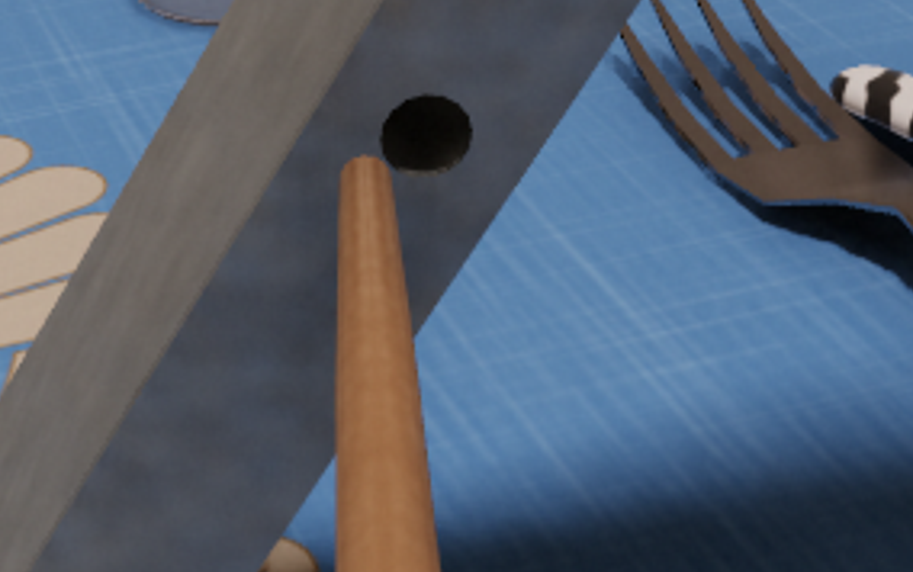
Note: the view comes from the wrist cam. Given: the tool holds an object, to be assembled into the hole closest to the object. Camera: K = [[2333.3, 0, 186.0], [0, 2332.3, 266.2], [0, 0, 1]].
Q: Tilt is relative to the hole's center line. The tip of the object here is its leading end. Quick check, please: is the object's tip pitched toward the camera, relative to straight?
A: No
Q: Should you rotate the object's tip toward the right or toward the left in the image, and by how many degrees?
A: Toward the left, 4.9°
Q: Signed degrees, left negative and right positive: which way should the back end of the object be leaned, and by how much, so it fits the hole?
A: +4.9°
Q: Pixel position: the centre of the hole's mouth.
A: [426, 136]
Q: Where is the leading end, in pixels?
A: [365, 174]
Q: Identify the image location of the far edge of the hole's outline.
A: [439, 175]
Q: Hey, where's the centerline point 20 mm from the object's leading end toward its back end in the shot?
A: [371, 290]
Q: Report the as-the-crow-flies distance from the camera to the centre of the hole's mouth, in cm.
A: 17.1 cm
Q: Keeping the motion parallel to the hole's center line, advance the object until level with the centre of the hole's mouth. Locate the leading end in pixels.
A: [356, 146]
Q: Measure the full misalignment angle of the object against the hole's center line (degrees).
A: 8.9
